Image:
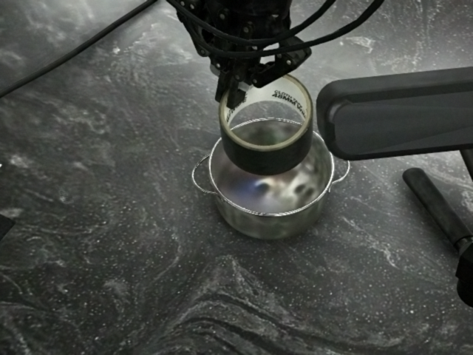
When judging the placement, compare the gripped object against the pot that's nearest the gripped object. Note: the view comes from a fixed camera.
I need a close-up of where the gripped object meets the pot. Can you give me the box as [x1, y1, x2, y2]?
[180, 10, 410, 240]
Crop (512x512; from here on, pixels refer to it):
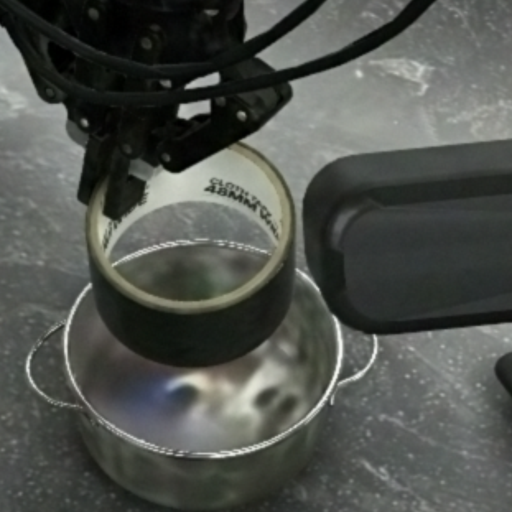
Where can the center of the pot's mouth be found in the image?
[202, 343]
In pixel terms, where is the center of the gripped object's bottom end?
[193, 278]
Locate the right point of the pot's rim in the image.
[337, 346]
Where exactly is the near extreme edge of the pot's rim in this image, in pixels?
[200, 451]
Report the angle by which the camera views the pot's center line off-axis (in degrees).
39°
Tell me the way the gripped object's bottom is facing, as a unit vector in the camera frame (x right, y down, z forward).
[0.06, 0.45, 0.89]
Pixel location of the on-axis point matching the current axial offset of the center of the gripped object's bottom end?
[203, 304]
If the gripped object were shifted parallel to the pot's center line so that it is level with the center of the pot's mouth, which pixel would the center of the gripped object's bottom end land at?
[192, 317]
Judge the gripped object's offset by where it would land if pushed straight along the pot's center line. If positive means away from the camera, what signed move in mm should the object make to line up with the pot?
-15.0 mm
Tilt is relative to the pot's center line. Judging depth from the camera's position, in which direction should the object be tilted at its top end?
Away from the camera's position
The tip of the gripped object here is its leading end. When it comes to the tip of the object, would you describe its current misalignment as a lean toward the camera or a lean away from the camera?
Away
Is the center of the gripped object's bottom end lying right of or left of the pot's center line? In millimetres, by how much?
left, 4.4 mm
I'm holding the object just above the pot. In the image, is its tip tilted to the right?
Yes
